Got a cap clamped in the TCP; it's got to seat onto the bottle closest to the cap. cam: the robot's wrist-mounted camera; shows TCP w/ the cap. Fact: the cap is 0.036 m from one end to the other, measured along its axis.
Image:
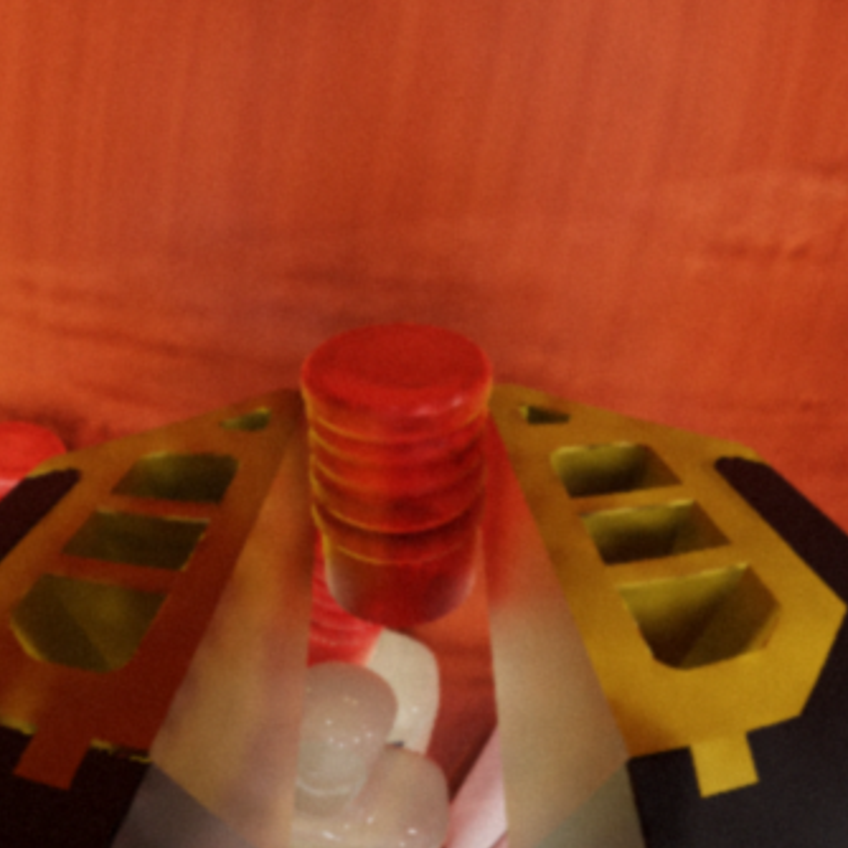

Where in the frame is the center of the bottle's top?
(343, 702)

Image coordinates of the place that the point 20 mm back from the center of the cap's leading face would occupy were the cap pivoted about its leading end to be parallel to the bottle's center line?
(431, 473)

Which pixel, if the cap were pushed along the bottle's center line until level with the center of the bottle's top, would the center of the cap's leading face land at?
(363, 692)

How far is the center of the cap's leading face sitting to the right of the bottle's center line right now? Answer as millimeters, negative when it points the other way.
2.8

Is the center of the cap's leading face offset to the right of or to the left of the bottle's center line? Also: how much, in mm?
2.8 mm right

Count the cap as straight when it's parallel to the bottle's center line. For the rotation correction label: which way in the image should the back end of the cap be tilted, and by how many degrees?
Right, 12°

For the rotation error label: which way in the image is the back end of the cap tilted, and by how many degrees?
Left, 12°

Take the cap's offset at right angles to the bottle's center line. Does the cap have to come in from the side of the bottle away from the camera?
Yes

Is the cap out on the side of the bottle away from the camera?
Yes

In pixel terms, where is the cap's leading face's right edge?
(474, 583)

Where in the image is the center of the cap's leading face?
(400, 577)

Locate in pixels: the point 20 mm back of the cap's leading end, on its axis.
(398, 471)
